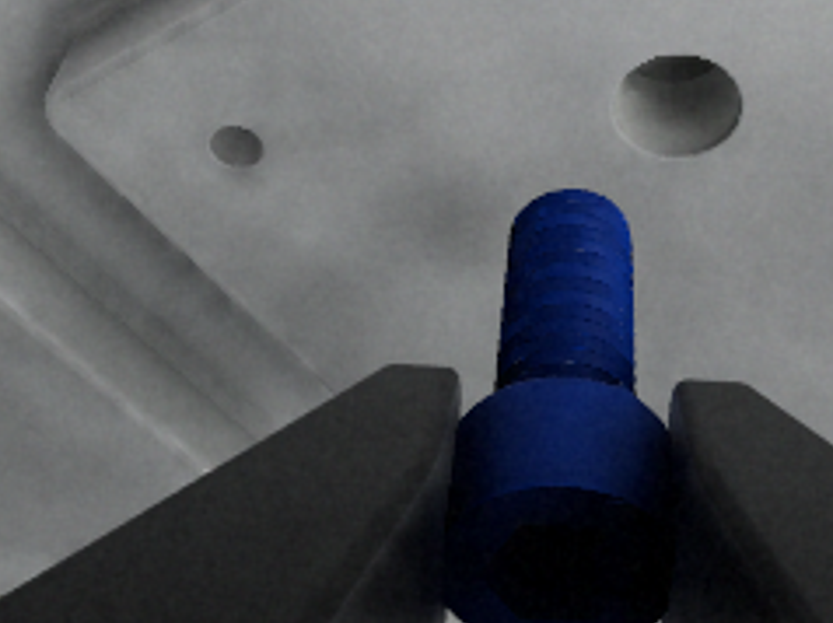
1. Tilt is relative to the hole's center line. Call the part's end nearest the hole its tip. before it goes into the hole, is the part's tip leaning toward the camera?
no

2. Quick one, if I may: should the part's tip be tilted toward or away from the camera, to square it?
Toward

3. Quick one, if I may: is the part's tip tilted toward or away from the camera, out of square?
Away

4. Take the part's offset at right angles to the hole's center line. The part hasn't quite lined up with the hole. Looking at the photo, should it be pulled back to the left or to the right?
It should be pulled back to the right.

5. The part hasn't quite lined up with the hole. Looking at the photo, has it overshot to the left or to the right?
It has overshot to the left.

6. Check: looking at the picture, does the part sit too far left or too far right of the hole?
Too far left

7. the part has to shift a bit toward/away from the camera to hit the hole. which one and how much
toward, 2.0 mm

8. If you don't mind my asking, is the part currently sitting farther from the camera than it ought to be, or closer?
farther

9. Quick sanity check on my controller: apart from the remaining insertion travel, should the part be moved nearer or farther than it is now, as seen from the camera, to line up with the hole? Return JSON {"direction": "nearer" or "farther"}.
{"direction": "nearer"}
